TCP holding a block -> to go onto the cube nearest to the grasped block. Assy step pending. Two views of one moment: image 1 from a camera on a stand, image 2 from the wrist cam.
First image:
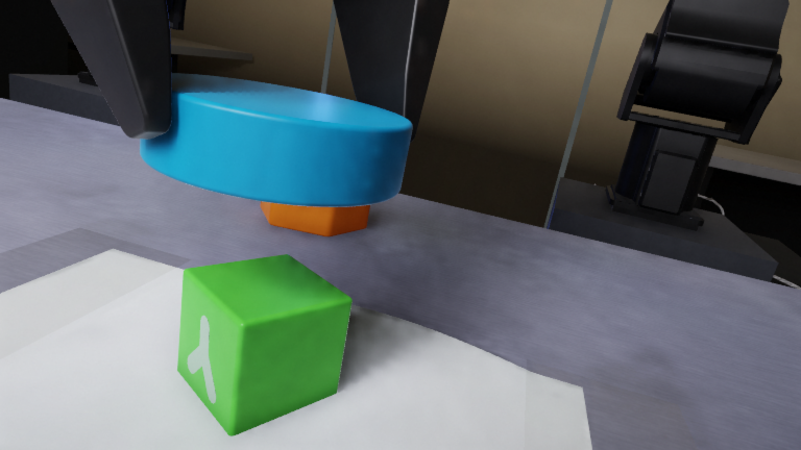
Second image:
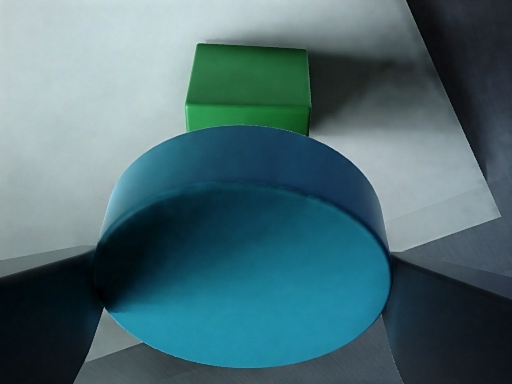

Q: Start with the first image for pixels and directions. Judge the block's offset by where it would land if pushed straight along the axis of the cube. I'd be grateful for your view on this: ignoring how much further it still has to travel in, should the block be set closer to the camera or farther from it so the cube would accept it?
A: closer

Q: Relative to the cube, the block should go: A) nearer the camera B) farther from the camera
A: A

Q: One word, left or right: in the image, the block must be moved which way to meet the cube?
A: right

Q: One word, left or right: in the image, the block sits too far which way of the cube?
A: left

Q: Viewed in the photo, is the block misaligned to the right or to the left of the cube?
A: Left
